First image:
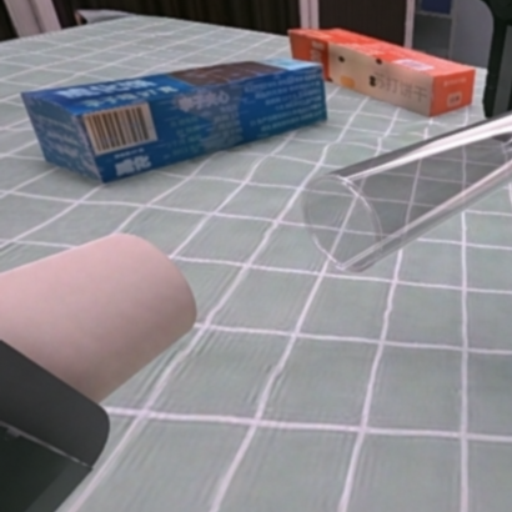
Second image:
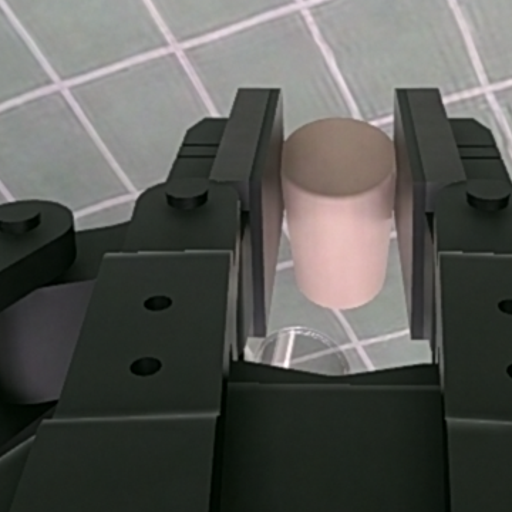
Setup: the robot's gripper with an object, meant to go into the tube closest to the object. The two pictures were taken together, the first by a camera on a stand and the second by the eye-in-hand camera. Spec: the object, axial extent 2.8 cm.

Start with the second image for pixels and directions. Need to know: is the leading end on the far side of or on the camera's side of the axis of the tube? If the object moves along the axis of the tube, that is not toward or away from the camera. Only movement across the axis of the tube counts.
camera's side

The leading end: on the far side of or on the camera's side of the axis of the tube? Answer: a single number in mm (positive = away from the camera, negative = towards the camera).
-2.6

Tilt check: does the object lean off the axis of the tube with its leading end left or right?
right
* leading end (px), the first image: [152, 284]
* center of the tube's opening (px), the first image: [337, 226]
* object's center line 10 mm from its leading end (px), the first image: [71, 329]
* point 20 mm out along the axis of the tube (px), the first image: [239, 272]
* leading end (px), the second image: [340, 274]
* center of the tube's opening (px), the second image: [301, 368]
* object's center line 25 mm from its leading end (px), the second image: [338, 168]
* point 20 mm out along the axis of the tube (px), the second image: [319, 301]
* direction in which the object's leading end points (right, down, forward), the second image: [0.04, 0.82, 0.57]
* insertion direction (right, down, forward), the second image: [-0.15, 0.81, 0.56]
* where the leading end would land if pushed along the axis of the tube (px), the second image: [310, 383]
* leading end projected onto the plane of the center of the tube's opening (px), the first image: [330, 209]
